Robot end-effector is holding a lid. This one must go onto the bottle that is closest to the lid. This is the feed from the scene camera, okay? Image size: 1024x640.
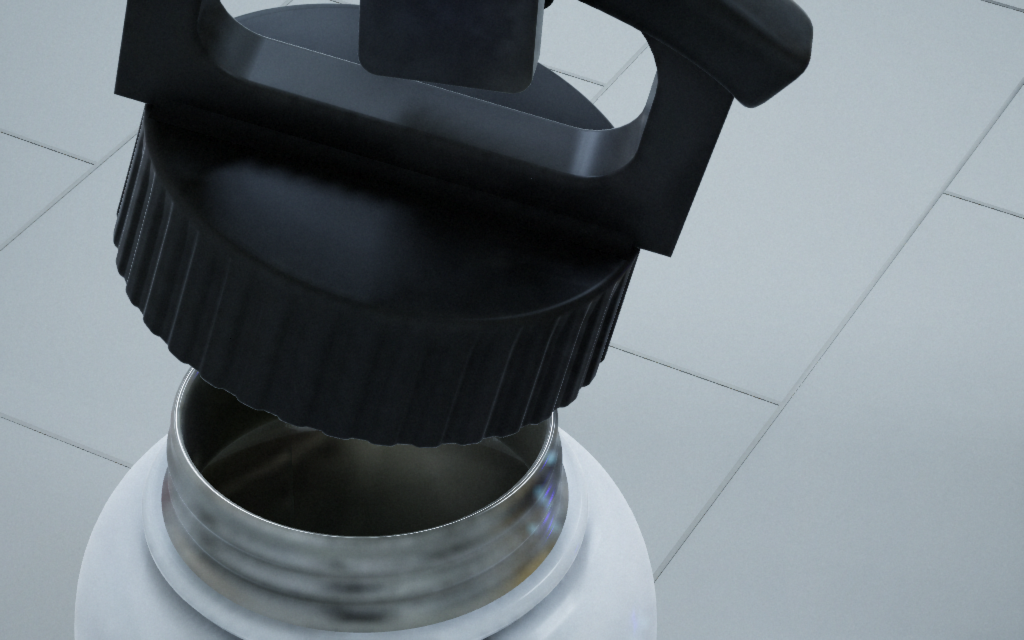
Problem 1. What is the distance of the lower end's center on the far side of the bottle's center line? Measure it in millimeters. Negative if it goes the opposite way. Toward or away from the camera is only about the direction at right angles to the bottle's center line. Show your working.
Lower end at (364, 274), bottle at (365, 410)
Gap along the axis ≈ 35.3 mm
Pushed straight on, it lands at (366, 470)
Its miss has a component of 59.7 px towards the camera
Scale that way ≈ 4.46 px/mm
Offset = 59.7 / 4.46 = 13.4 mm
Final answer: -13.4
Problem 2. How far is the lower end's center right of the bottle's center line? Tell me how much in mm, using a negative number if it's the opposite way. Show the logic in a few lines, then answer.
Lower end at (364, 274), bottle at (365, 410)
Gap along the axis ≈ 35.3 mm
Pushed straight on, it lands at (366, 470)
Its miss has a component of 1.0 px right
Scale that way ≈ 6.88 px/mm
Offset = 1.0 / 6.88 = 0.1 mm
Final answer: +0.1
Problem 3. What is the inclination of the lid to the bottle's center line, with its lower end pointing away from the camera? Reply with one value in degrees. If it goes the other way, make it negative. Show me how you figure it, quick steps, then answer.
If it were straight, the lid would be seen about 53° from end-on
It's seen about 52° from end-on
Its tail end leans 53 - 52 = 1° towards the camera, so its lower end points away from the camera
Final answer: +1
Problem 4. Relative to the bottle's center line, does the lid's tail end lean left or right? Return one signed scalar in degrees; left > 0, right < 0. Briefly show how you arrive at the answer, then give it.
Lower end at (364, 274)
30 mm back along its center line: (414, 98)
If it were straight, that would be at (362, 89)
The difference has a component of 51.1 px right
At about 7.72 px/mm, that's 51.1 / 7.72 = 6.6 mm
Its tail end leans asin(6.6 / 30) = 13° that way, so its lower end points left
Final answer: -13
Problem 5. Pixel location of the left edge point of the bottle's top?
(168, 413)
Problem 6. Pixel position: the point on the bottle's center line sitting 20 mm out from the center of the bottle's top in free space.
(364, 303)
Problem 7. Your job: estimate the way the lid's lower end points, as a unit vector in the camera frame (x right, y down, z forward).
[-0.24, 0.75, 0.62]
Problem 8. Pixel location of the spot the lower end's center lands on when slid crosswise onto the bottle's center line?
(363, 216)
